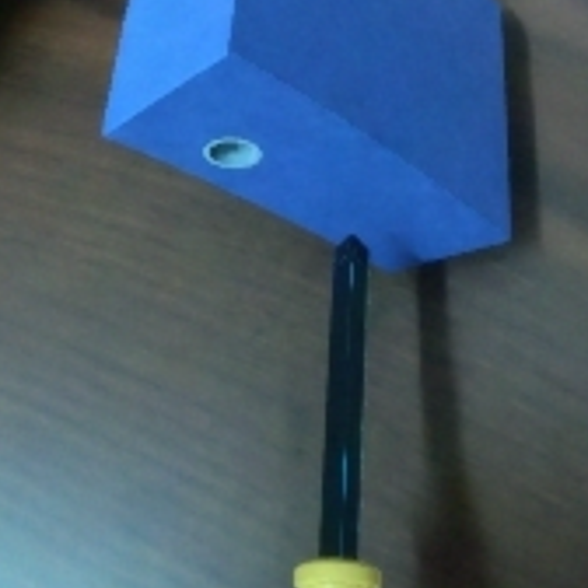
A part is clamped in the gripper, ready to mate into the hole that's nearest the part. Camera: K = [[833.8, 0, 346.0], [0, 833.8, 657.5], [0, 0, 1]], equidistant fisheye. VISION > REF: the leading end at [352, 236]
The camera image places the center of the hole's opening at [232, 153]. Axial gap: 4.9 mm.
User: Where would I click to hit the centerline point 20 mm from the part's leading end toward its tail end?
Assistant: [346, 362]
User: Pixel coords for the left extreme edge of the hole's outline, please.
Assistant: [208, 153]
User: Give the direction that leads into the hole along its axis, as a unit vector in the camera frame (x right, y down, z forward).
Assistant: [0.04, -1.00, -0.03]
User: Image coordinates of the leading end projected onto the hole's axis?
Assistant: [228, 185]
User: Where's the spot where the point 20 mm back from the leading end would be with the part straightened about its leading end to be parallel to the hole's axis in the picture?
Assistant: [346, 370]
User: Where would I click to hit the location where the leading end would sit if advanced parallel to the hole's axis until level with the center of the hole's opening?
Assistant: [353, 206]
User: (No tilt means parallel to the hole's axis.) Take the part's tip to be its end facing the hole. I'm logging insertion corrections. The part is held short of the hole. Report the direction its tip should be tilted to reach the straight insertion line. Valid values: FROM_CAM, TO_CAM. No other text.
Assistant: TO_CAM
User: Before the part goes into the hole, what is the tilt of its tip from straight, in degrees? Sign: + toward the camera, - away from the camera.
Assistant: -8°
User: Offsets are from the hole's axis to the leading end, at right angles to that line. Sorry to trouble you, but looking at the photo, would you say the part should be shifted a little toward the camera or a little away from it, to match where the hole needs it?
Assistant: toward
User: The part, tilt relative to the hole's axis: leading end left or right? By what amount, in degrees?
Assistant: right, 1 degree
